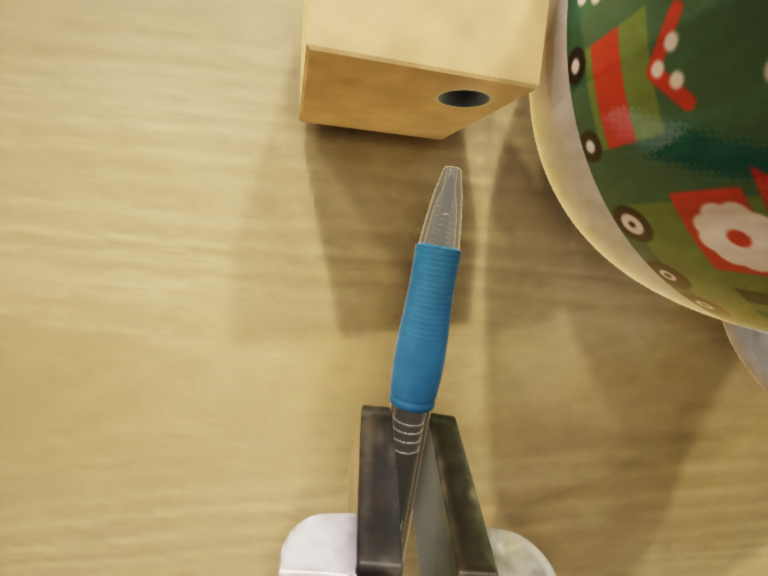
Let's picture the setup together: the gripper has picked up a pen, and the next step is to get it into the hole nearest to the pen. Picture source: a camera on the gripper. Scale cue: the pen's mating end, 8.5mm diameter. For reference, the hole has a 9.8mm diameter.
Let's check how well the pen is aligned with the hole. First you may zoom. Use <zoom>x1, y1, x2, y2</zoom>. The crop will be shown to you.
<zoom>320, 50, 580, 310</zoom>
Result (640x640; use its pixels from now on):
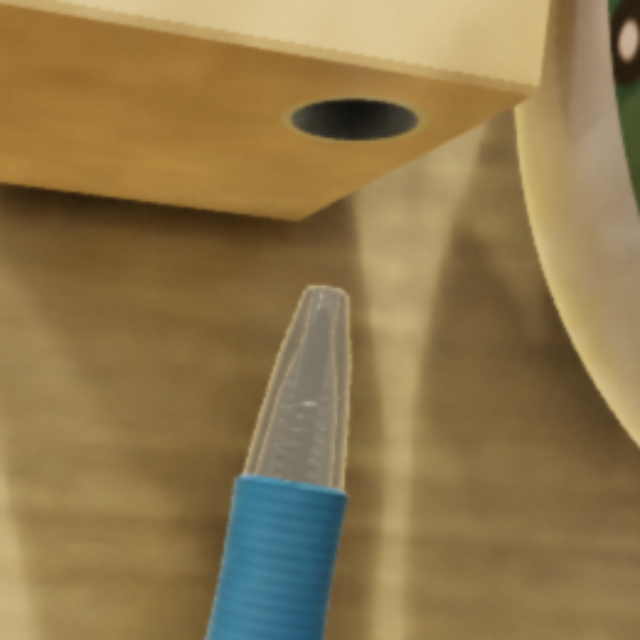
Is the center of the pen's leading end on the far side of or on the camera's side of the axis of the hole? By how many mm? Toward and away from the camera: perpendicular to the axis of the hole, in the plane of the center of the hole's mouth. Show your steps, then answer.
Leading end at (326, 290), hole at (354, 121)
Gap along the axis ≈ 11.7 mm
Pushed straight in, it lands at (340, 149)
Its miss has a component of 28.6 px away from the camera
Scale that way ≈ 3.83 px/mm
Offset = 28.6 / 3.83 = 7.5 mm
=> Far side, 7.5 mm
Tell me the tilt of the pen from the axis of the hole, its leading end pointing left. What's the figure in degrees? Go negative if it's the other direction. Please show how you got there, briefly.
Leading end at (326, 290)
20 mm back along its center line: (285, 516)
If it were straight, that would be at (305, 518)
The difference has a component of 20.4 px left
At about 11.19 px/mm, that's 20.4 / 11.19 = 1.8 mm
Its rear end leans asin(1.8 / 20) = 5° that way, so its leading end points right
=> -5
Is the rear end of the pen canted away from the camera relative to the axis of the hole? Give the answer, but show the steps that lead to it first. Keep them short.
If it were straight, the pen would be seen about 81° from end-on
It's seen about 79° from end-on
Its rear end leans 81 - 79 = 2° towards the camera, so its leading end points away from the camera
=> No
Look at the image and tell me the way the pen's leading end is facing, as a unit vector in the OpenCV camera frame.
[0.17, -0.98, -0.12]
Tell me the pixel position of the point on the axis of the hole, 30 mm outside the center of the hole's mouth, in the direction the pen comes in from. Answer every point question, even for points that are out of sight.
(317, 505)
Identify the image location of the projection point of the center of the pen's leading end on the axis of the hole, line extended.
(339, 276)
